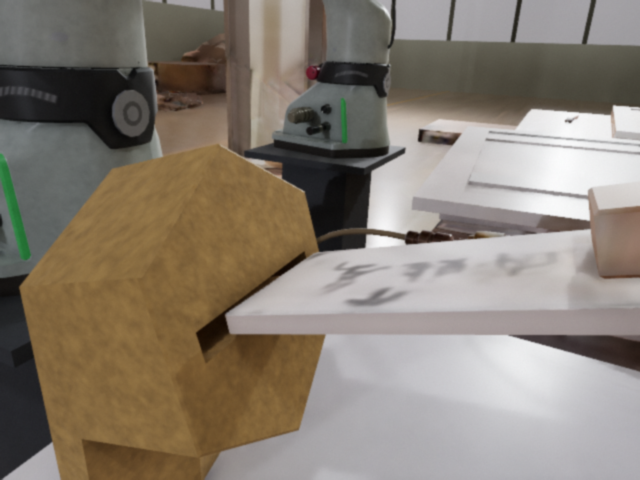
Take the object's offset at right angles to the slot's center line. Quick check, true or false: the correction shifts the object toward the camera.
True
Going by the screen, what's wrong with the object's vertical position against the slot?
It's high
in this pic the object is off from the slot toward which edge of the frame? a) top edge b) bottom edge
a
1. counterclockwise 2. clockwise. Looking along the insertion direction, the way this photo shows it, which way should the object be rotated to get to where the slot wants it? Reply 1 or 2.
1
